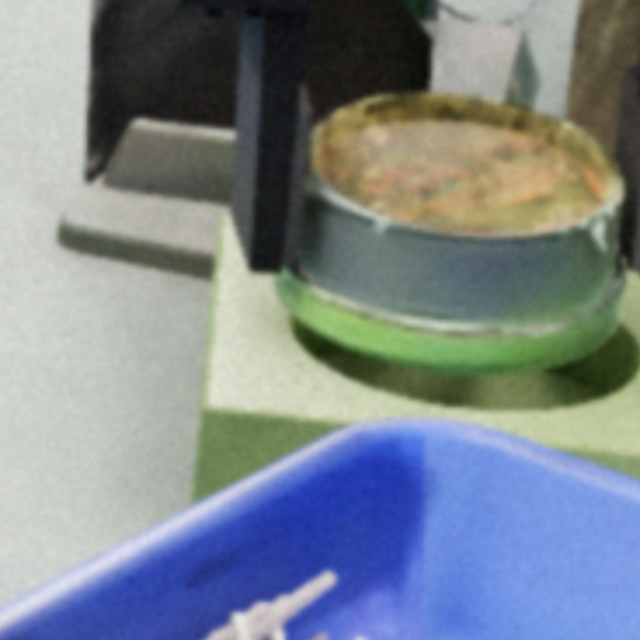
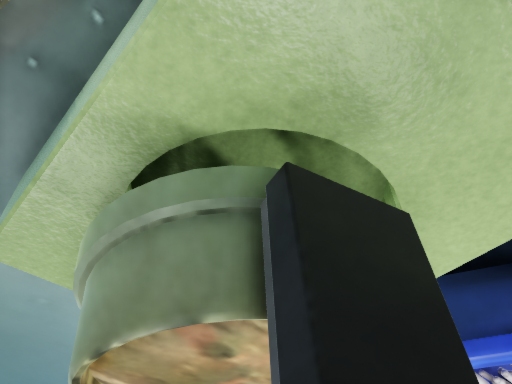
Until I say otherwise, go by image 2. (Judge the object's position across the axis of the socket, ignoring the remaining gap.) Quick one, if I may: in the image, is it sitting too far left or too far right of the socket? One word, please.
left

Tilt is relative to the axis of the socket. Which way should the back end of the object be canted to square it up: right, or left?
It should be canted left.

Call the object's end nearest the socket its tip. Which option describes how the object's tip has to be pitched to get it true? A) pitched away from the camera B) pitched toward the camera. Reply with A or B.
A

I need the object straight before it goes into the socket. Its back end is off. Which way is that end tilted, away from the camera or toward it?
Away from the camera.
